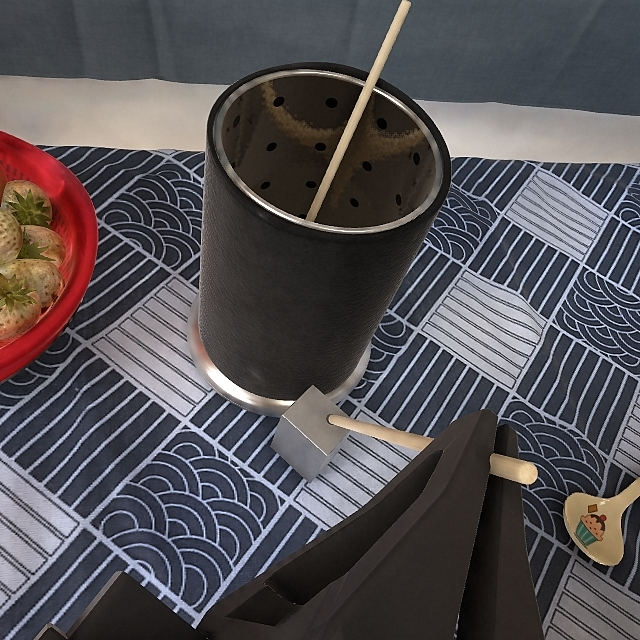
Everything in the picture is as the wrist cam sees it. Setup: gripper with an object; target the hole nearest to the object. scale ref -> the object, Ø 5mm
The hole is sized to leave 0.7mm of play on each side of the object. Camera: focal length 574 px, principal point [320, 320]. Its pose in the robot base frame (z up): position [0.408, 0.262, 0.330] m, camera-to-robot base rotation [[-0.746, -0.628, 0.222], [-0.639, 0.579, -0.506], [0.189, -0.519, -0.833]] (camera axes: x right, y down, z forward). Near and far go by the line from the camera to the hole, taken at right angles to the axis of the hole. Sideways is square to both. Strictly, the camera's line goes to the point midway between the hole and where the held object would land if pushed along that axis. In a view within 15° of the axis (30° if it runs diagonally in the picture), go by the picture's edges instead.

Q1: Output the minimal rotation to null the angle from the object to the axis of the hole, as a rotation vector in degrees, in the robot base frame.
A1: [19, 16, 0]
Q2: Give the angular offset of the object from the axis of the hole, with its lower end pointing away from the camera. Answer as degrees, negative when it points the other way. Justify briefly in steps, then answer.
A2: Lower end at [332, 419]
50 mm back along its center line: [354, 425]
If it were straight, that would be at [355, 377]
The difference has a component of 36.9 px toward the camera
At about 1.98 px/mm, that's 36.9 / 1.98 = 18.6 mm
Its rear end leans asin(18.6 / 50) = 22° that way, so its lower end points away from the camera
So: 22
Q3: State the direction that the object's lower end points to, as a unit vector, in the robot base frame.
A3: [0.27, -0.32, -0.91]
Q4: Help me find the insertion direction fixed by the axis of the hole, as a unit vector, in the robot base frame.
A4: [0.00, 0.00, -1.00]
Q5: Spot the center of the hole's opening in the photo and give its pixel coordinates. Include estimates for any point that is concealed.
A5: [331, 419]
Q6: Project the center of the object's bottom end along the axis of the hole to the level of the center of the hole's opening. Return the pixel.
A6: [332, 419]
